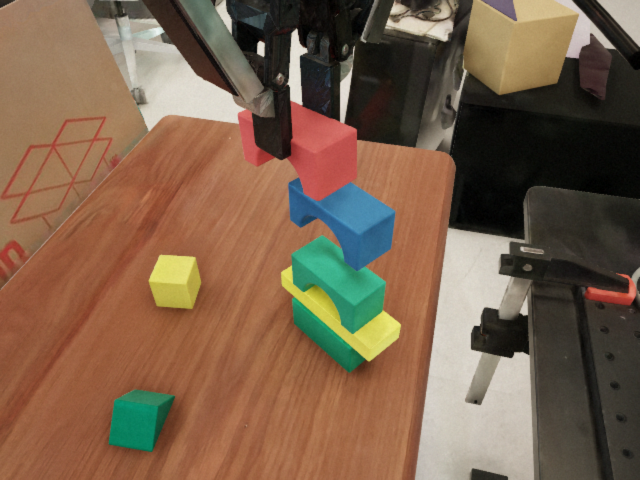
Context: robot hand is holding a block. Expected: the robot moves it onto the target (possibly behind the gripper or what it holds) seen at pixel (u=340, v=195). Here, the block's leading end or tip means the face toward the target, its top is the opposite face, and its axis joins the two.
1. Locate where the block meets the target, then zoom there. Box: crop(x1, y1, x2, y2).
crop(170, 50, 470, 350)
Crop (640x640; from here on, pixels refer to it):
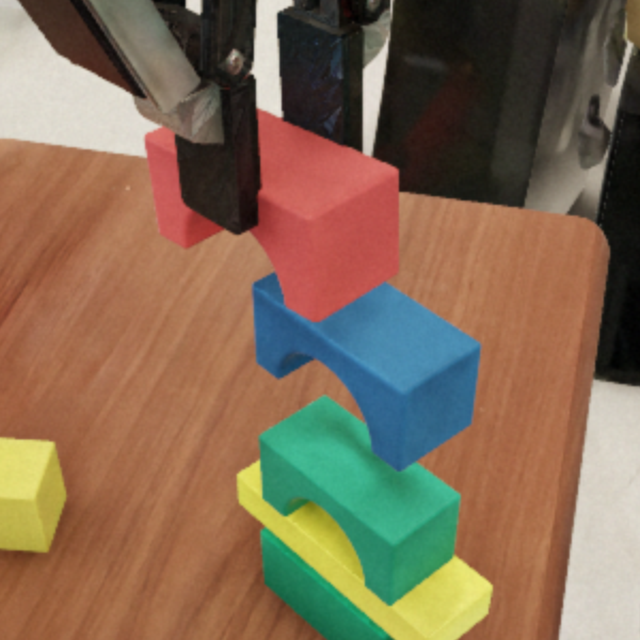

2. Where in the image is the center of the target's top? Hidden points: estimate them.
(363, 311)

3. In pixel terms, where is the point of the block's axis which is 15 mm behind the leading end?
(271, 202)

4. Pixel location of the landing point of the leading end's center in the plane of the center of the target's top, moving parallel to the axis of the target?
(277, 309)

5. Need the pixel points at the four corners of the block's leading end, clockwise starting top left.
(157, 235), (241, 193), (401, 274), (316, 326)

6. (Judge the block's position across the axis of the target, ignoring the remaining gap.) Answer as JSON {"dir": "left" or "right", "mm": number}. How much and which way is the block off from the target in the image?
{"dir": "left", "mm": 22.7}

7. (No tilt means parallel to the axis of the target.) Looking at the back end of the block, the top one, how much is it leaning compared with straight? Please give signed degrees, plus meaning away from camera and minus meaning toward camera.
+2.5°

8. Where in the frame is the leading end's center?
(275, 254)

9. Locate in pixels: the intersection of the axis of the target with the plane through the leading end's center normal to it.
(364, 256)

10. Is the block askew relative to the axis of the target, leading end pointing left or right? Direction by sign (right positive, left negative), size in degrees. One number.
2.4

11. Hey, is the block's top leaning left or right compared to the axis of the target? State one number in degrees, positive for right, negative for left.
-2.4

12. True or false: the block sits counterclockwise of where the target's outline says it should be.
True.

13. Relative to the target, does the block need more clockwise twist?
Yes.

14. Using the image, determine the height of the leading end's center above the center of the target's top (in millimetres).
17.7 mm

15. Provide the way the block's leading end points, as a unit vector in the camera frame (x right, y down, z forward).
[0.04, 0.76, 0.65]

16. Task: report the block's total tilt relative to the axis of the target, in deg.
3.5 degrees
